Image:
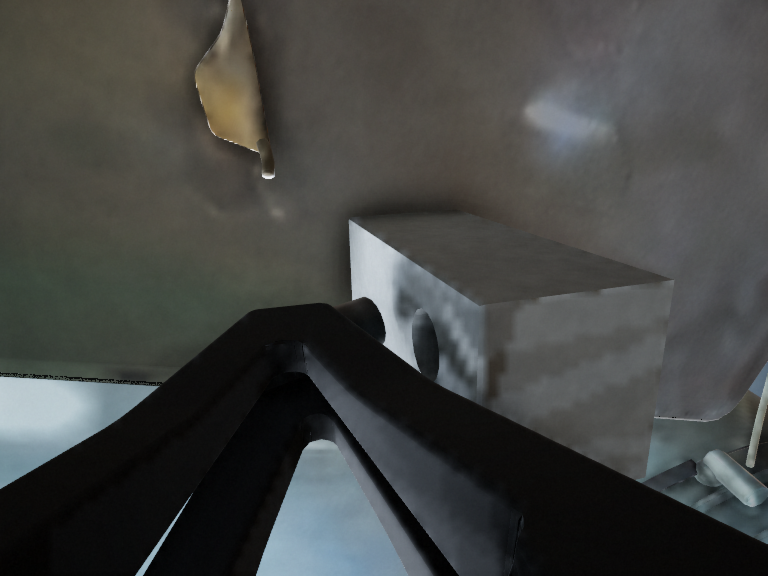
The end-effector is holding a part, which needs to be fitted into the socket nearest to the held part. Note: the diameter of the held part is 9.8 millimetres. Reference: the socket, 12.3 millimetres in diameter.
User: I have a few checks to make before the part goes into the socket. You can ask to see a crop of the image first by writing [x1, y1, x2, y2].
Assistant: [320, 240, 530, 450]
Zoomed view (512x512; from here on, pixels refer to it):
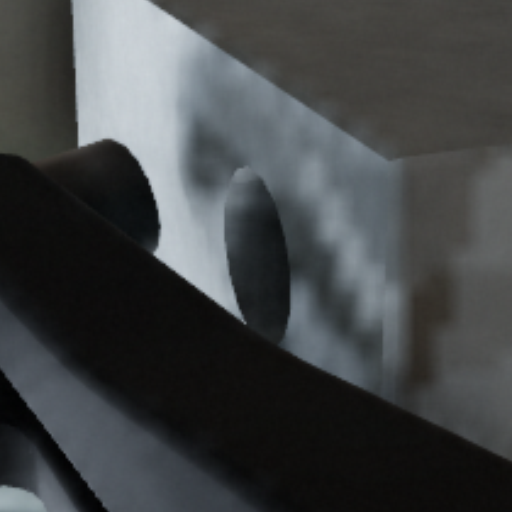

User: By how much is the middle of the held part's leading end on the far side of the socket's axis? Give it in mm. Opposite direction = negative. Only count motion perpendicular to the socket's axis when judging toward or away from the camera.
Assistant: +12.4

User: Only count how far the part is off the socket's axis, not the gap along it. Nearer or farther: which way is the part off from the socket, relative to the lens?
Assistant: Farther

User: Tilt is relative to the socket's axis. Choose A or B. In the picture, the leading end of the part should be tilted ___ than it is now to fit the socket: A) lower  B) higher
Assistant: A

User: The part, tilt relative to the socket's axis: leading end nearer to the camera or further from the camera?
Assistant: Further

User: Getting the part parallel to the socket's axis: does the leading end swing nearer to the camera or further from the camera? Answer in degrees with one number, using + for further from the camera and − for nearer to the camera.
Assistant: -9.1

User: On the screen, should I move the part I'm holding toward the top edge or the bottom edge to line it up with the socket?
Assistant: bottom

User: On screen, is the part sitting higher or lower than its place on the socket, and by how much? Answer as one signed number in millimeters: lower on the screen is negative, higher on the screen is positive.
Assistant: +5.5 mm
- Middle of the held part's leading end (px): (131, 197)
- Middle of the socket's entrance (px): (255, 257)
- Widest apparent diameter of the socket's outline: 184 px
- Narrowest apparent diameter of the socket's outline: 61 px
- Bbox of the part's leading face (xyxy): [100, 136, 164, 257]
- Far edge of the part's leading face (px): (107, 204)
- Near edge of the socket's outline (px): (288, 255)
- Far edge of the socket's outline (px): (226, 258)
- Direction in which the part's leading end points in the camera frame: [0.86, -0.28, 0.43]
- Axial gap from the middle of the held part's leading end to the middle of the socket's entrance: 4.9 mm
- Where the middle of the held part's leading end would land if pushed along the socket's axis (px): (192, 189)
